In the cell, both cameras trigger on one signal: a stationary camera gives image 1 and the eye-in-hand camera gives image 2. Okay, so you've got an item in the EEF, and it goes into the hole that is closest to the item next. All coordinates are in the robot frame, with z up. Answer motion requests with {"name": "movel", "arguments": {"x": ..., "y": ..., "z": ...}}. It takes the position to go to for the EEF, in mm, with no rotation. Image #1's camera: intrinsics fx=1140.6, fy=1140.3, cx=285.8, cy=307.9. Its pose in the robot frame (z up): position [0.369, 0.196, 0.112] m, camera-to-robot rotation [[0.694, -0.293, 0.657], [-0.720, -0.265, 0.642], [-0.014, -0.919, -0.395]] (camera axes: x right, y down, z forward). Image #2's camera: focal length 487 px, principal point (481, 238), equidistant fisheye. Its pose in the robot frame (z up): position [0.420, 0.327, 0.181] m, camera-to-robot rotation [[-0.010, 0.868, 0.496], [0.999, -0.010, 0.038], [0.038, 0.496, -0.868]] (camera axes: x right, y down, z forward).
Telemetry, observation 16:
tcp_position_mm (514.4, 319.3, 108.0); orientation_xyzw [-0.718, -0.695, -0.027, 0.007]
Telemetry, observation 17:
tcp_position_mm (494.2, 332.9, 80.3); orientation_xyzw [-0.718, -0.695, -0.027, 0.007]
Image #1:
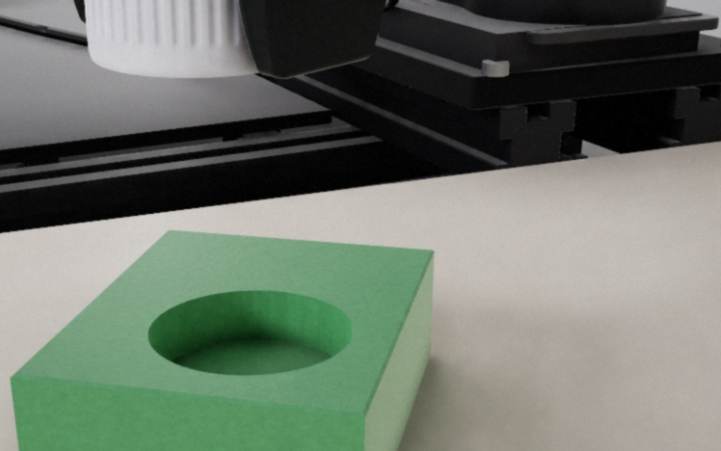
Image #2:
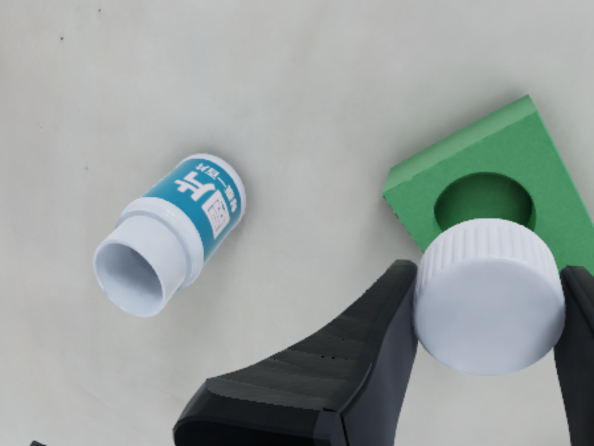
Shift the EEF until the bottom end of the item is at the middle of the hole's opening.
{"name": "movel", "arguments": {"x": 504.5, "y": 334.5, "z": 27.9}}
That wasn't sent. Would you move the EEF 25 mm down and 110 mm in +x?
{"name": "movel", "arguments": {"x": 604.2, "y": 332.9, "z": 55.3}}
